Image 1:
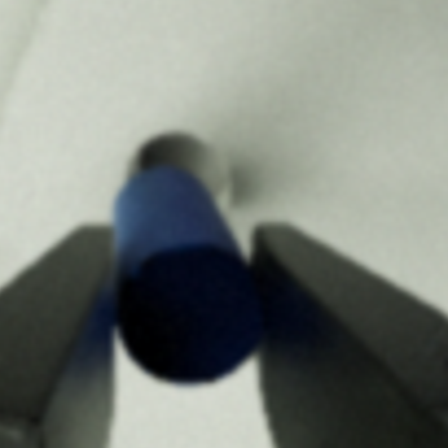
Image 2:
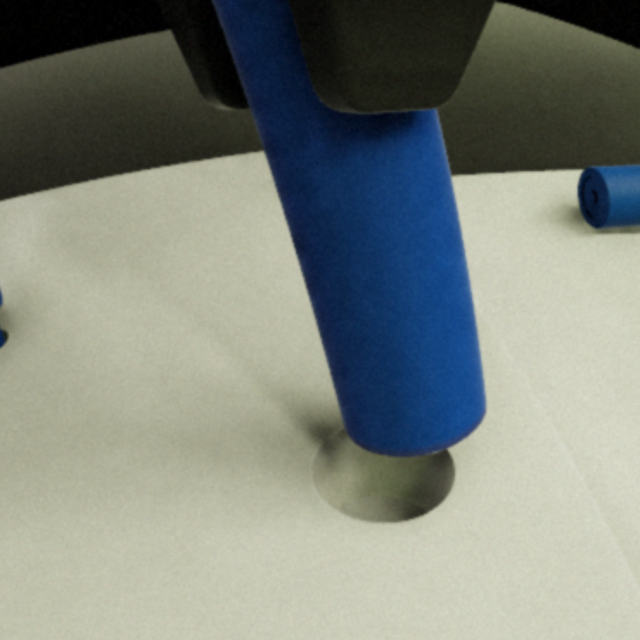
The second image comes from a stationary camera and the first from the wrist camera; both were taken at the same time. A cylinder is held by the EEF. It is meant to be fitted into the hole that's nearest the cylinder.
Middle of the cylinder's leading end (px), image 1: (163, 216)
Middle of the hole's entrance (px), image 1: (178, 183)
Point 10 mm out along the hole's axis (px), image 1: (171, 201)
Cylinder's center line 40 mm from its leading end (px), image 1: (185, 292)
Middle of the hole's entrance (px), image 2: (383, 467)
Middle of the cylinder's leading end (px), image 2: (415, 414)
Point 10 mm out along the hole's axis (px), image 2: (384, 400)
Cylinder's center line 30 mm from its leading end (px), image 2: (355, 149)
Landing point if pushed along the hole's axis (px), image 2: (412, 462)
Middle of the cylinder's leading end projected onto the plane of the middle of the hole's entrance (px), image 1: (169, 202)

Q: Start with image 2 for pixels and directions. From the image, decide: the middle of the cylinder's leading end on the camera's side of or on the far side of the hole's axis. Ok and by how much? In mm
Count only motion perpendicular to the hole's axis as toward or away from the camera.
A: Far side, 1 mm

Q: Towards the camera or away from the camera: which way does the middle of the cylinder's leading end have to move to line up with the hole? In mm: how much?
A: Towards, 1 mm

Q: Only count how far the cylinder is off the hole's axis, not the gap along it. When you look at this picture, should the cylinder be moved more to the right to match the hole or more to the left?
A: left

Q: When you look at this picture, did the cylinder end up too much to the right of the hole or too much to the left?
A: right

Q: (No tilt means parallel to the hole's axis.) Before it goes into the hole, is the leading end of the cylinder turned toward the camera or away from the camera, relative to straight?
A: toward

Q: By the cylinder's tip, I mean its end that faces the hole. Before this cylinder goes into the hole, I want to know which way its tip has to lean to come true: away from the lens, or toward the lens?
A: Away from the lens

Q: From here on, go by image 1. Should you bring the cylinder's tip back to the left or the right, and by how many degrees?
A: The right, 8°

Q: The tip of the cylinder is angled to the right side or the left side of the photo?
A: It is angled to the left side.
